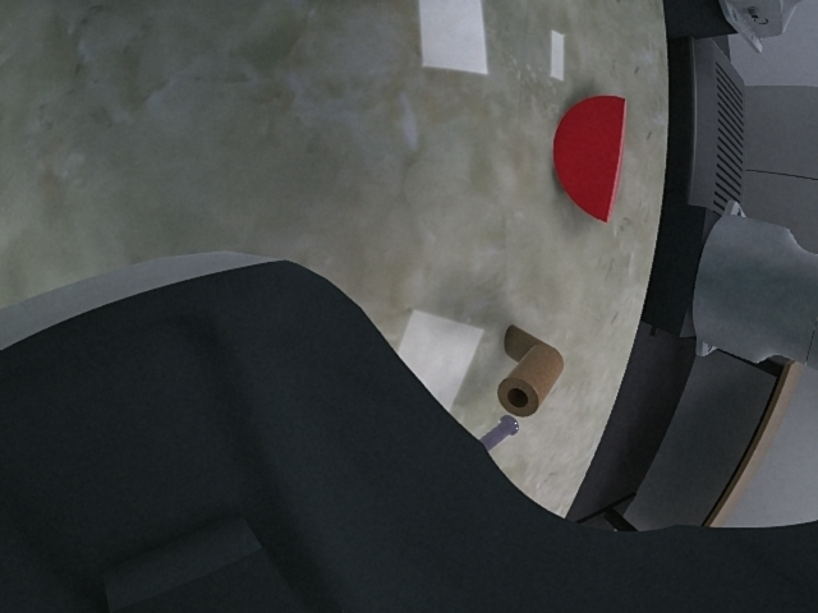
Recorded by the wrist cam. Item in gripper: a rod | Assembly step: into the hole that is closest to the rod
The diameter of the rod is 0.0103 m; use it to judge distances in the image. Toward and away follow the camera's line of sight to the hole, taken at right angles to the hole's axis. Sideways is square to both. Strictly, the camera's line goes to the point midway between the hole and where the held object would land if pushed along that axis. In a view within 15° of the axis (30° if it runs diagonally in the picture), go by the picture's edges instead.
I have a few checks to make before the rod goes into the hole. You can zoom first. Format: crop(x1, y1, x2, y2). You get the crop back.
crop(480, 370, 610, 500)
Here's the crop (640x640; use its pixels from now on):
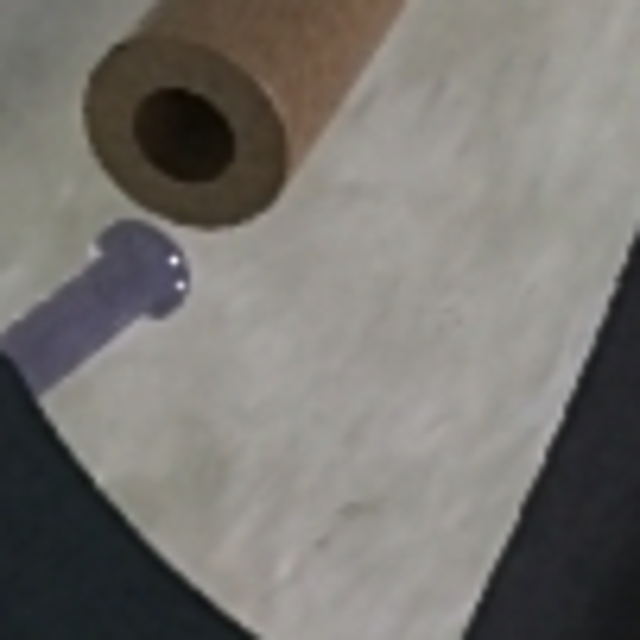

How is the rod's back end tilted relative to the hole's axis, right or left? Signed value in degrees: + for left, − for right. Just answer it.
10

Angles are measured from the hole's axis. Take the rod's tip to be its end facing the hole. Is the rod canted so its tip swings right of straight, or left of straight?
Right

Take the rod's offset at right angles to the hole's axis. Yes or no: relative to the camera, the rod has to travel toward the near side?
Yes

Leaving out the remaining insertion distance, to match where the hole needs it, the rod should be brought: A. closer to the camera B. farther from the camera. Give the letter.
A

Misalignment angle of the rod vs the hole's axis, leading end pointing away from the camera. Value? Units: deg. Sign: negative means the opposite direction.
-4

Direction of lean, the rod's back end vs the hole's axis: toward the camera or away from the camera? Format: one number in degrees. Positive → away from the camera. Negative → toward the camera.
4

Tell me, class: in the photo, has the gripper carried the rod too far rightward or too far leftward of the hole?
It has carried it too far rightward.

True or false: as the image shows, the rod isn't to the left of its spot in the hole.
True
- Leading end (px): [151, 260]
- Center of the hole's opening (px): [183, 136]
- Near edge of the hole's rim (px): [210, 100]
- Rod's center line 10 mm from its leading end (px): [84, 314]
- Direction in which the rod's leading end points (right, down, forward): [0.76, -0.27, 0.59]
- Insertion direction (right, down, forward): [0.63, -0.32, 0.71]
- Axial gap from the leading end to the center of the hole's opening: 13.7 mm
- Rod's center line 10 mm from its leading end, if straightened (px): [101, 323]
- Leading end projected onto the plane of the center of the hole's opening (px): [211, 181]
